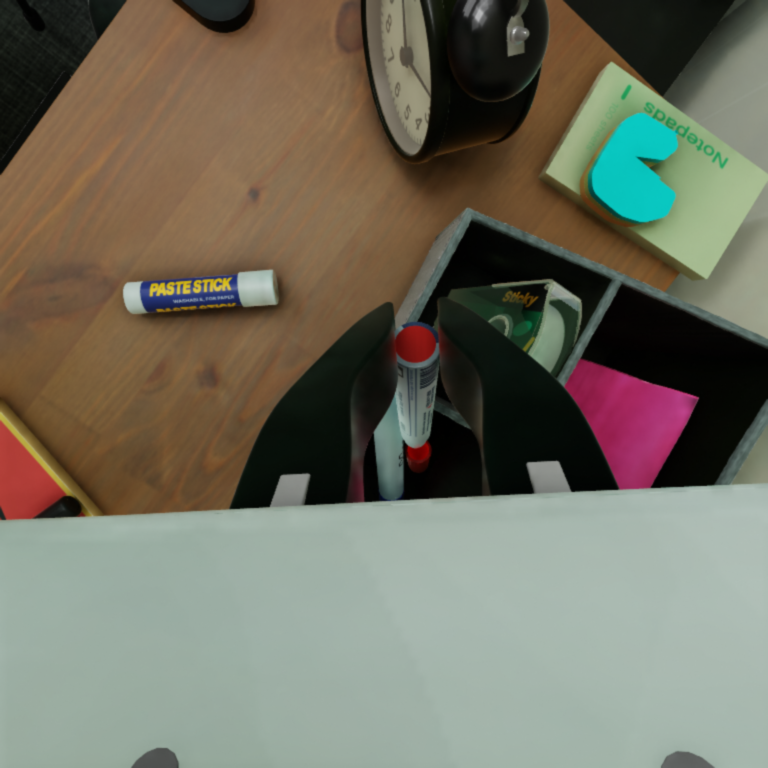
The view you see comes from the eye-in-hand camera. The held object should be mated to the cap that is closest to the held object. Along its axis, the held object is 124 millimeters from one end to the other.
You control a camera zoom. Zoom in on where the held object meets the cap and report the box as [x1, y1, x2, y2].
[360, 400, 460, 500]
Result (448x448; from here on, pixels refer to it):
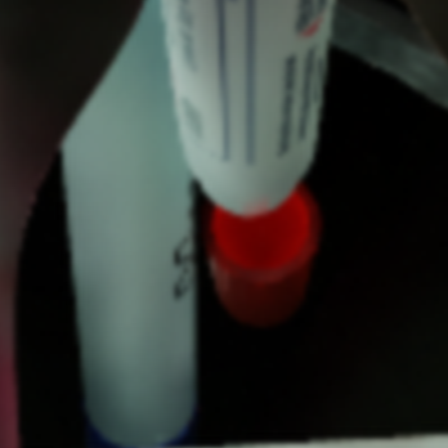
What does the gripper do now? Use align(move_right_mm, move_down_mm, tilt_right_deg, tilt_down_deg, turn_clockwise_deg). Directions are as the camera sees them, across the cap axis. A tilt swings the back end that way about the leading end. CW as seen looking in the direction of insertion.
align(1.5, 0.4, 0, 0, 0)
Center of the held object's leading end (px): (248, 205)
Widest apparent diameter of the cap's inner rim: 96 px
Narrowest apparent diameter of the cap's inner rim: 93 px
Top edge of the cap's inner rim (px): (259, 176)
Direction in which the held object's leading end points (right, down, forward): [0.06, 0.38, 0.92]
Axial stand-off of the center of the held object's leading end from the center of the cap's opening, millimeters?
Unclear from nearly end-on: probably 0 to 22 mm. A side view would settle it.
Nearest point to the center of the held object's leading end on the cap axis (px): (260, 208)
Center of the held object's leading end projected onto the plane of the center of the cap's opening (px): (248, 220)
